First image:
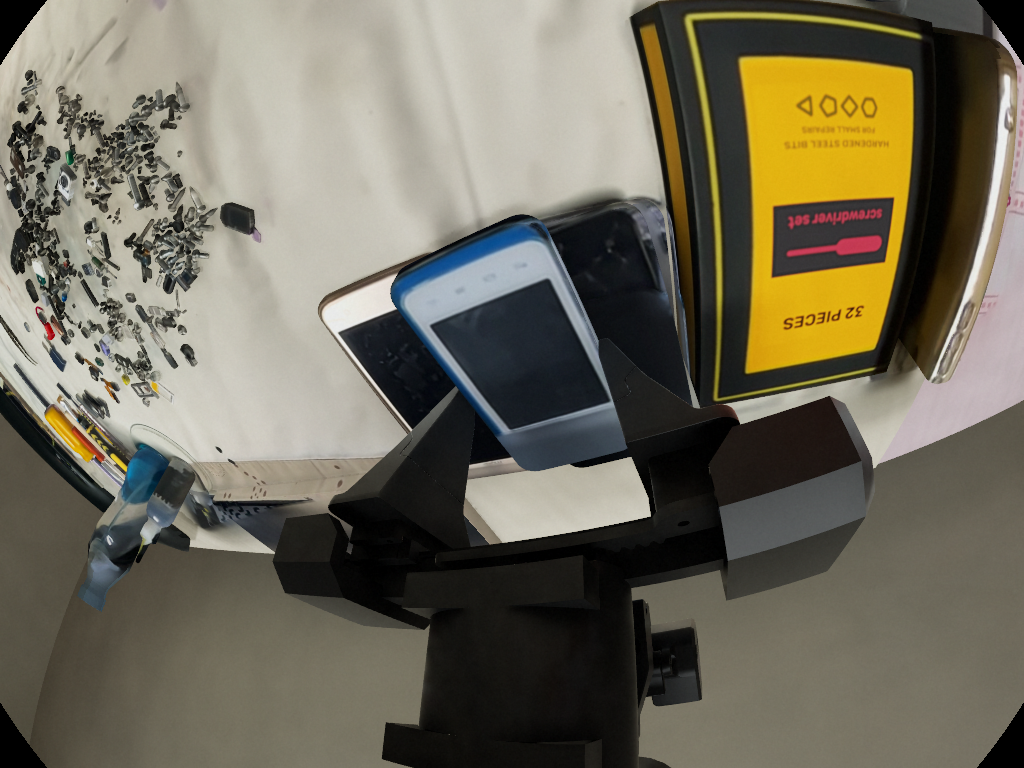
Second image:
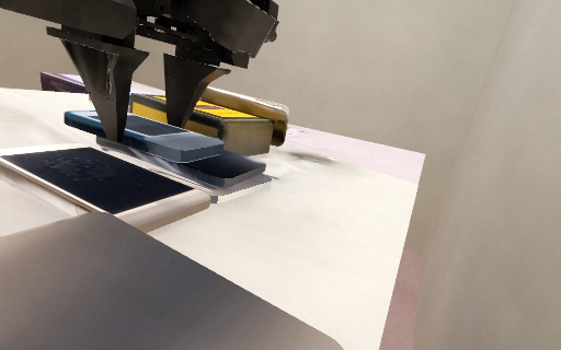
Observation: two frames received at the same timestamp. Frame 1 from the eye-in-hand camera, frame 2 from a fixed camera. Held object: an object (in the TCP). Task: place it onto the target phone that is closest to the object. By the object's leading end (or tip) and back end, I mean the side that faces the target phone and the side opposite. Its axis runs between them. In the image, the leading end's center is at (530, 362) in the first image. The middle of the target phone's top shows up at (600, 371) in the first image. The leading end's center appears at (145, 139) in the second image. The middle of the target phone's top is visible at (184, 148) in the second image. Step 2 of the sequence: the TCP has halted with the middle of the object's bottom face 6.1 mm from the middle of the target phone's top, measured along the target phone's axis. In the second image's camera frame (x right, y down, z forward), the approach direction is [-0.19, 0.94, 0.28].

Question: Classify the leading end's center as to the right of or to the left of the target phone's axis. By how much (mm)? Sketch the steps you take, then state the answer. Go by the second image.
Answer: Leading end at (145, 139), target phone at (184, 148)
Gap along the axis ≈ 6.1 mm
Pushed straight on, it lands at (144, 145)
Its miss has a component of 39.3 px to the left
Scale that way ≈ 1.21 px/mm
Offset = 39.3 / 1.21 = 32.5 mm
Answer: Left, 32.5 mm
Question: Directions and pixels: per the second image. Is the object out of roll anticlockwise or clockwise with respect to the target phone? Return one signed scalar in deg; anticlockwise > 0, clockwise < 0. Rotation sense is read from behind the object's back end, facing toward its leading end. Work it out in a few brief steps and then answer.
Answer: Across its leading end, its midline runs from (92, 121) to (206, 158)
Matched to the target phone, that would run from (93, 121) to (205, 159)
So it's rolled about 1° anticlockwise
Answer: 1
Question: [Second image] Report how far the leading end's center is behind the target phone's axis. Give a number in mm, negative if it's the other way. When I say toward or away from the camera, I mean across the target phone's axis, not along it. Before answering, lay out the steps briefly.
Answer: The second image: leading end at (145, 139), target phone at (184, 148)
The first image: leading end at (530, 362), target phone at (600, 371)
Let g be the gap along the axis, d the offset away from the second image's camera, and s the offset to the right in the second image
s ≈ -32.6 mm
In the second image it looks 4.2 mm out along the axis: 0.97 g + 0.25 d + 0.01 s = 4.2
In the first image it looks -7.5 mm out along the axis: 0.67 g - 0.59 d + 0.45 s = -7.5
Solving: g = 6.0 mm, d = -5.3 mm
Answer: -5.3
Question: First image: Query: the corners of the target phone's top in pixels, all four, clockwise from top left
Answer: (449, 272), (640, 201), (699, 440), (572, 472)
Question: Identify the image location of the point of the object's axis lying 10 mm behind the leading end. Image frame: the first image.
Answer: (529, 378)
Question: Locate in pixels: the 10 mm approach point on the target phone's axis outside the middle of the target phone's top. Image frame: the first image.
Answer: (602, 386)
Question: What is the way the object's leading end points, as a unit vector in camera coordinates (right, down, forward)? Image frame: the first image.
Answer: [0.06, -0.69, 0.72]
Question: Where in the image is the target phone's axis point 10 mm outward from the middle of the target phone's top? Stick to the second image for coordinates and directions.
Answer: (185, 138)
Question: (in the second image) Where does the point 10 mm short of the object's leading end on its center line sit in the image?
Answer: (146, 127)
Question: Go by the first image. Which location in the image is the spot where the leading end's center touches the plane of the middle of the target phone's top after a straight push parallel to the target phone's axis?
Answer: (530, 353)
